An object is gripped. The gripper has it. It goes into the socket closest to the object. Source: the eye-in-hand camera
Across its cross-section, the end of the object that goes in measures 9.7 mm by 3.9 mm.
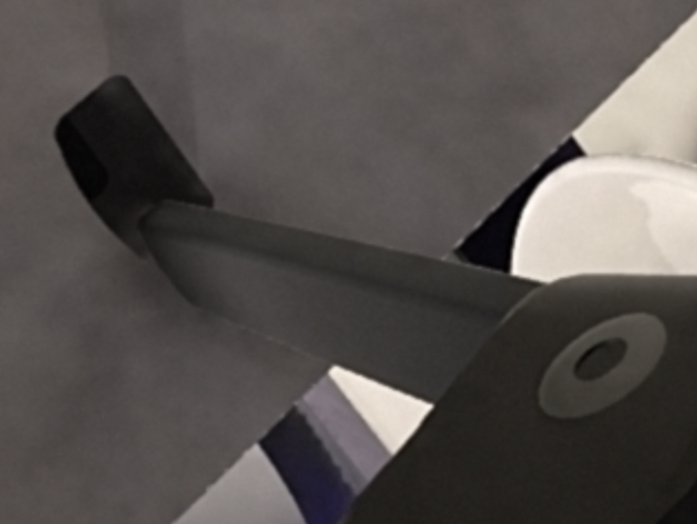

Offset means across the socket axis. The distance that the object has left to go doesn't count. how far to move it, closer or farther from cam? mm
closer, 4.5 mm
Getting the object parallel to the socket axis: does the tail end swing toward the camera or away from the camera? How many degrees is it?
away, 1°
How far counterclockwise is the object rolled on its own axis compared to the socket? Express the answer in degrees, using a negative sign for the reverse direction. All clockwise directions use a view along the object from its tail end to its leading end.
-1
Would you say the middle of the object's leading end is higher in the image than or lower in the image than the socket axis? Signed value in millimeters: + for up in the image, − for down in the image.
-5.0
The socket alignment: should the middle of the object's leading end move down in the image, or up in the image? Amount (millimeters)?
up, 5.0 mm
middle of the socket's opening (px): (131, 172)
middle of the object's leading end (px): (172, 252)
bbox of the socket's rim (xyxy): [54, 76, 214, 260]
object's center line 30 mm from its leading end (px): (349, 311)
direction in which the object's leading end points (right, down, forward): [-0.45, 0.05, 0.89]
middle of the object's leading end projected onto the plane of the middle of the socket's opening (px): (165, 250)
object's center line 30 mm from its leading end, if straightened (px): (358, 310)
